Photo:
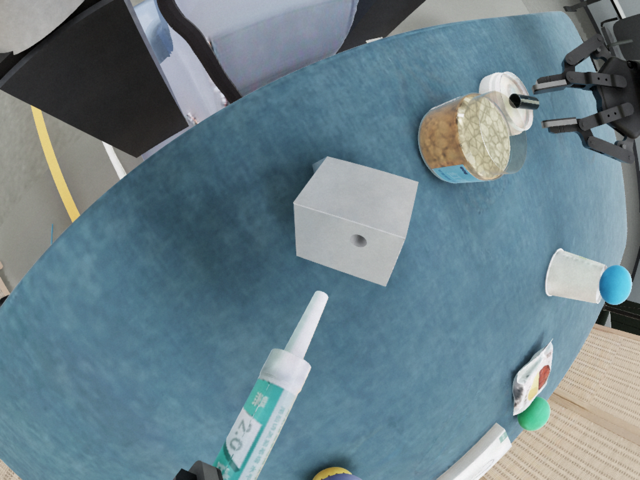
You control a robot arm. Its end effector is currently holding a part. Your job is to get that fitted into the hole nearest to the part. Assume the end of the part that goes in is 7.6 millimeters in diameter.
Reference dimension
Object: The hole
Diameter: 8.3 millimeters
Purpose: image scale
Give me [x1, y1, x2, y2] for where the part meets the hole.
[270, 190, 440, 360]
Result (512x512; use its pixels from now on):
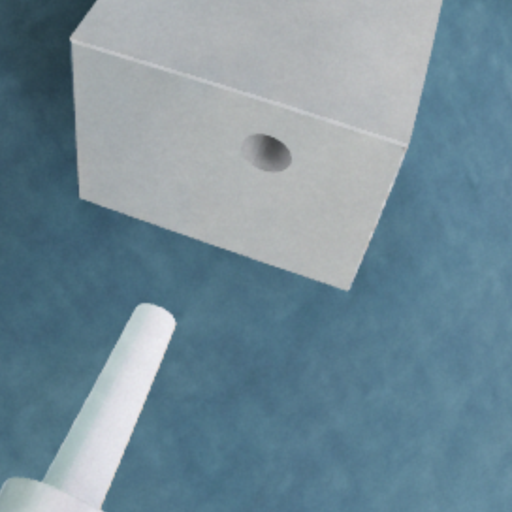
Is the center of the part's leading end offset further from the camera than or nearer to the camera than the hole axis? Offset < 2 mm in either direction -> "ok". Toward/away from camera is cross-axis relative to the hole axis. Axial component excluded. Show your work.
Leading end at (155, 316), hole at (266, 153)
Gap along the axis ≈ 31.9 mm
Pushed straight in, it lands at (230, 154)
Its miss has a component of 15.6 px further from the camera
Scale that way ≈ 4.1 px/mm
Offset = 15.6 / 4.1 = 3.8 mm
So: further
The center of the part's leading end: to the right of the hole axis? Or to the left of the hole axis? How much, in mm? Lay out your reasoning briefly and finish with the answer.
Leading end at (155, 316), hole at (266, 153)
Gap along the axis ≈ 31.9 mm
Pushed straight in, it lands at (230, 154)
Its miss has a component of 32.0 px to the left
Scale that way ≈ 6.32 px/mm
Offset = 32.0 / 6.32 = 5.1 mm
So: left, 5.1 mm
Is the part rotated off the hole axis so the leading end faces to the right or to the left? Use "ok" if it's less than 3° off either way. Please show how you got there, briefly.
Leading end at (155, 316)
20 mm back along its center line: (97, 440)
If it were straight, that would be at (96, 440)
The difference has a component of 0.7 px to the right
At about 7.88 px/mm, that's 0.7 / 7.88 = 0.1 mm
Its tail end leans asin(0.1 / 20) = 0° that way
So: ok
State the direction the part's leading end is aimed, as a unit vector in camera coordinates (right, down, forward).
[0.37, -0.69, 0.62]
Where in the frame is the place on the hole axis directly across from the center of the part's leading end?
(195, 319)
